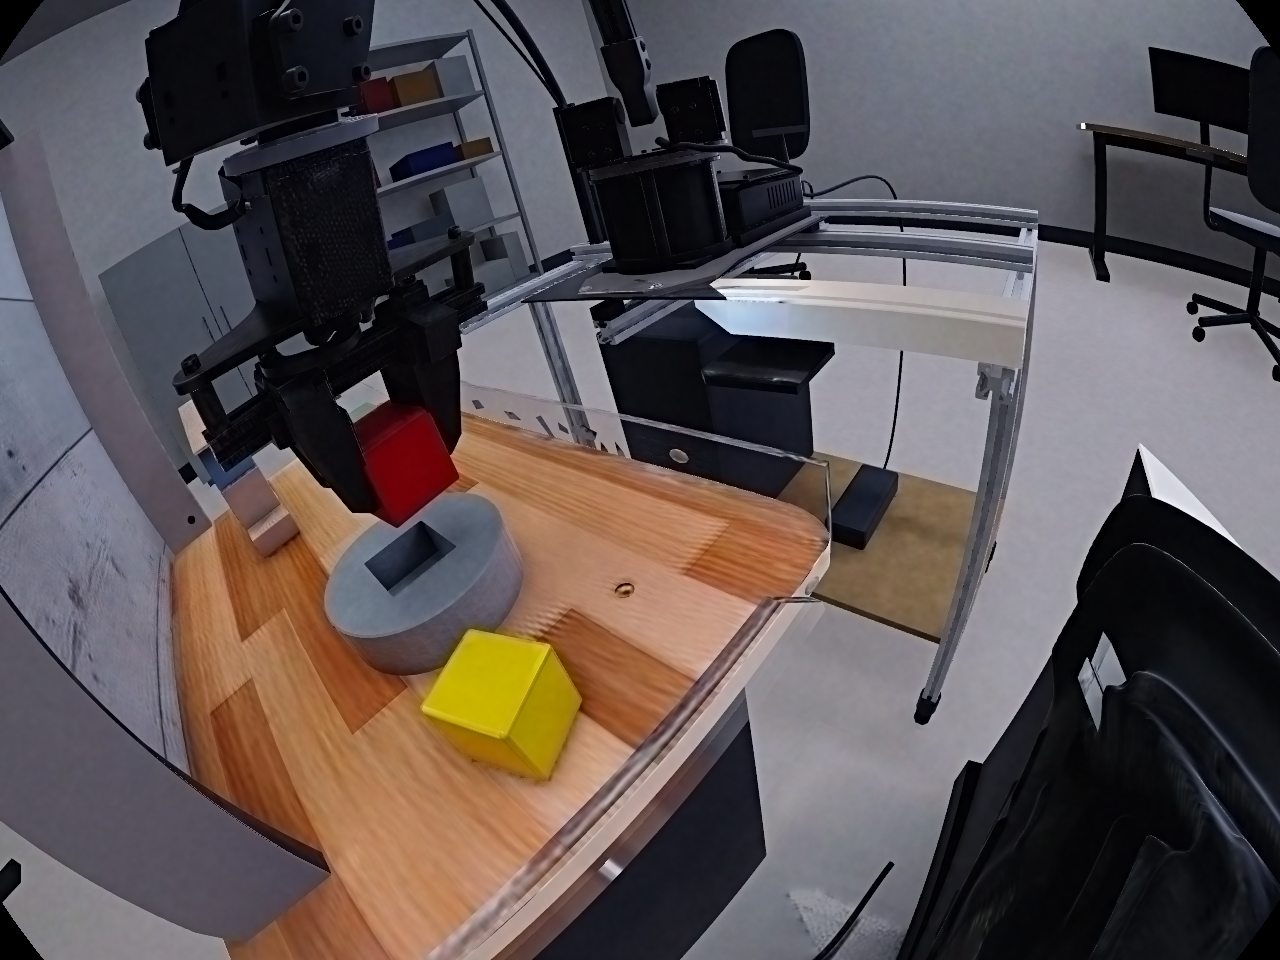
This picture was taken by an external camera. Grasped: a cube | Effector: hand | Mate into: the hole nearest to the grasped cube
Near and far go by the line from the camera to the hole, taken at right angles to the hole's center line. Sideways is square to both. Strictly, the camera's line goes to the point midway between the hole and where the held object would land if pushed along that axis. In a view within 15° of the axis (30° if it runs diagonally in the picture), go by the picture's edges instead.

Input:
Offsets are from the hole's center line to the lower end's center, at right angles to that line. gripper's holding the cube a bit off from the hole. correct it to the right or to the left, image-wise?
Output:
to the left
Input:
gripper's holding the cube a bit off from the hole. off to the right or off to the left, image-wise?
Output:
to the right
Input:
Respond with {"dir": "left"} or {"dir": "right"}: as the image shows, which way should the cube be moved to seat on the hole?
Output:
{"dir": "left"}
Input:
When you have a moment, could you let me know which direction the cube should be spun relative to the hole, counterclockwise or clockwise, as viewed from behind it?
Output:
Clockwise
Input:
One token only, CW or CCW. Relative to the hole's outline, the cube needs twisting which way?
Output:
CW
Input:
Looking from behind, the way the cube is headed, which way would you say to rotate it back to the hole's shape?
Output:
Clockwise.
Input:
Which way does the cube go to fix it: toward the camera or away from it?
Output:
Away from the camera, 11 mm.
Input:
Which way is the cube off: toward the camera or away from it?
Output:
Toward the camera, 11 mm.
